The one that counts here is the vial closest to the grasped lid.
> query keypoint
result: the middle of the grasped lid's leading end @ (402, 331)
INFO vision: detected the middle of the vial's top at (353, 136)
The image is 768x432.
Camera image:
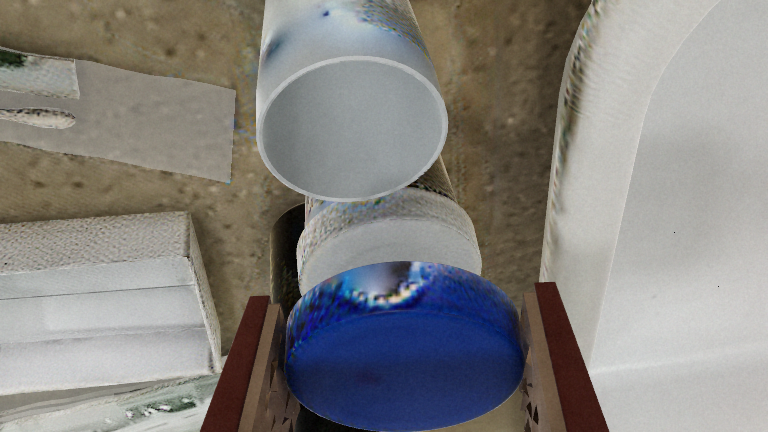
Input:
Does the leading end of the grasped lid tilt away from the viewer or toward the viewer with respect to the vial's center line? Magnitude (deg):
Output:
0 degrees
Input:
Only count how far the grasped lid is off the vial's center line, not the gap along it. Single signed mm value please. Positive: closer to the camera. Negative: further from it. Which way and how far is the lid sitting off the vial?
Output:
-16
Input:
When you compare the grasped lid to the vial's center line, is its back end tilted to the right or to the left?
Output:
left
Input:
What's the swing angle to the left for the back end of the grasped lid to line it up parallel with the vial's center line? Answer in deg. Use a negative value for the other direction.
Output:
-6
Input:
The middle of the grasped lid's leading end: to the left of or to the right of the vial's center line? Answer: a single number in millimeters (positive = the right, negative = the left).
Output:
4
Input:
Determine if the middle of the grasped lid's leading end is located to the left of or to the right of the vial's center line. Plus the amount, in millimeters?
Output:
right, 4 mm
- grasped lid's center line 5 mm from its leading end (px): (403, 356)
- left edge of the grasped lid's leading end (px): (288, 338)
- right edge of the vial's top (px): (449, 122)
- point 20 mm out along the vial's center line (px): (363, 214)
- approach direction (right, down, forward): [-0.12, -0.73, 0.67]
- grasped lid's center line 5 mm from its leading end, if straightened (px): (406, 356)
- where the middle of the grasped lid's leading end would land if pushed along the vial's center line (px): (380, 190)
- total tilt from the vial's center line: 6 degrees
